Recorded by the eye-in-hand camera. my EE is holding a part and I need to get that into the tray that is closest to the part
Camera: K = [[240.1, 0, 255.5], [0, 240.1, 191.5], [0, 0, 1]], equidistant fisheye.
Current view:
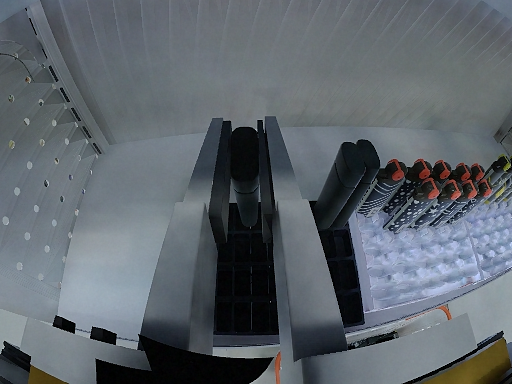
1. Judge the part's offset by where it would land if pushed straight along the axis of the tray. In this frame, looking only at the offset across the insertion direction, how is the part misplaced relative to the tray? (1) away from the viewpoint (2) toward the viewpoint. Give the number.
2

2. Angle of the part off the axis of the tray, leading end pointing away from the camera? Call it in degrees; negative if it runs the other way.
14

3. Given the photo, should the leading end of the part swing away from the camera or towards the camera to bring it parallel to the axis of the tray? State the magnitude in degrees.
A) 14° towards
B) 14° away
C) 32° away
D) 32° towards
A

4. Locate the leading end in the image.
[249, 210]

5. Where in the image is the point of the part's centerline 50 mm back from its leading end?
[246, 182]

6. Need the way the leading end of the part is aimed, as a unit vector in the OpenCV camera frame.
[-0.01, 0.33, 0.94]

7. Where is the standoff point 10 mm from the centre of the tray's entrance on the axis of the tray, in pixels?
[249, 210]

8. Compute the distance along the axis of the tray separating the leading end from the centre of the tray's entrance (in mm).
15.3 mm

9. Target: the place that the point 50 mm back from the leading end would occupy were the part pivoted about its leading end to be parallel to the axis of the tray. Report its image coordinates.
[244, 160]

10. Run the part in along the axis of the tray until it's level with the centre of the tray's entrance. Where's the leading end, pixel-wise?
[250, 221]

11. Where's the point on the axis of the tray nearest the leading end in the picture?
[249, 206]
